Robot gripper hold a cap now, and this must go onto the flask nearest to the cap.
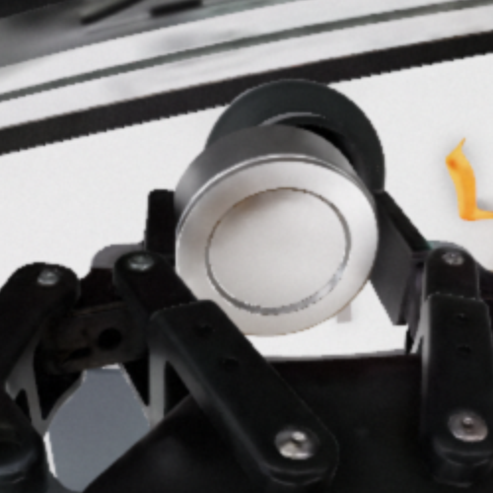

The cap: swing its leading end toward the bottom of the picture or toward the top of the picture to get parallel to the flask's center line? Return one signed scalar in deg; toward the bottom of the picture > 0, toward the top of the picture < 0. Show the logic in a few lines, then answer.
Leading end at (267, 215)
20 mm back along its center line: (278, 251)
If it were straight, that would be at (270, 231)
The difference has a component of 21.1 px toward the bottom of the picture
At about 3.74 px/mm, that's 21.1 / 3.74 = 5.6 mm
Its back end leans asin(5.6 / 20) = 16° that way, so its leading end points toward the top of the picture
Final answer: +16
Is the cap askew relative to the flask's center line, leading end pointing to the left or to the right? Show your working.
Leading end at (267, 215)
20 mm back along its center line: (278, 251)
If it were straight, that would be at (270, 231)
The difference has a component of 9.1 px to the right
At about 3.84 px/mm, that's 9.1 / 3.84 = 2.4 mm
Its back end leans asin(2.4 / 20) = 7° that way, so its leading end points to the left
Final answer: Left
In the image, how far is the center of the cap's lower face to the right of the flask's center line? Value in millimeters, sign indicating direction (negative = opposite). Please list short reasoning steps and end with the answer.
Leading end at (267, 215), flask at (305, 193)
Gap along the axis ≈ 13.4 mm
Pushed straight on, it lands at (265, 206)
Its miss has a component of 39.9 px to the left
Scale that way ≈ 3.18 px/mm
Offset = 39.9 / 3.18 = 12.5 mm
Final answer: -12.5
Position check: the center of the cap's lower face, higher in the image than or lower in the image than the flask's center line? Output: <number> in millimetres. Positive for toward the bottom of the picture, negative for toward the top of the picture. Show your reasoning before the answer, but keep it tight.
Leading end at (267, 215), flask at (305, 193)
Gap along the axis ≈ 13.4 mm
Pushed straight on, it lands at (265, 206)
Its miss has a component of 14.0 px toward the bottom of the picture
Scale that way ≈ 3.16 px/mm
Offset = 14.0 / 3.16 = 4.4 mm
Final answer: +4.4
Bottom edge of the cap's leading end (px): (260, 294)
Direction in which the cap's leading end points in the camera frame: [-0.01, -0.40, 0.92]
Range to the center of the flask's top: 18.7 cm
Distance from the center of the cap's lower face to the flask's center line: 13.3 mm
